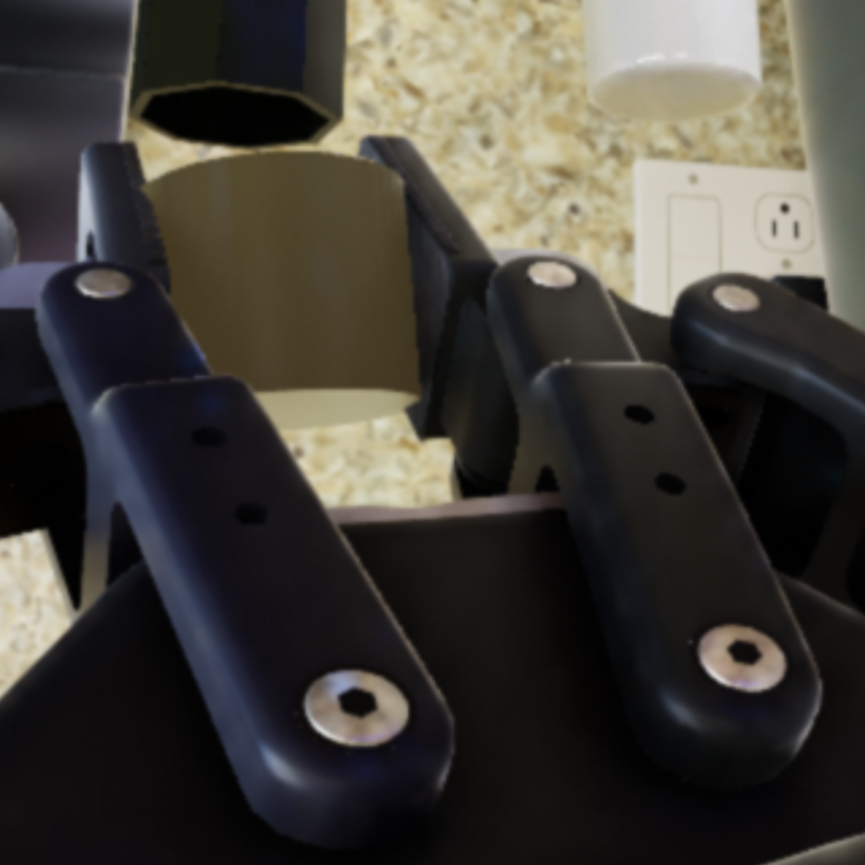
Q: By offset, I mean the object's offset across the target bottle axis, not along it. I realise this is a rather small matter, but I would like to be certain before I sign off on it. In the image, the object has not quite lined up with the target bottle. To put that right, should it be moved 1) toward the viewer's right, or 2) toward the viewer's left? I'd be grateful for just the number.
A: 2
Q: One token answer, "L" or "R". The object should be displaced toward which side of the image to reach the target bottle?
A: L
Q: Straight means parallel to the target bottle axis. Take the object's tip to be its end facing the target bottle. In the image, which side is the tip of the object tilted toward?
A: Left
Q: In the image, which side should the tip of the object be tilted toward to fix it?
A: Right
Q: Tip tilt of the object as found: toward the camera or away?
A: As found, the tip is tilted 2.5° away from the camera.
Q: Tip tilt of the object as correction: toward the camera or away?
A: As correction, the tip should be tilted 2.5° toward the camera.
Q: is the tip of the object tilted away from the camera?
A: yes
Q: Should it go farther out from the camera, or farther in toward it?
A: Farther out from the camera, 5 mm.
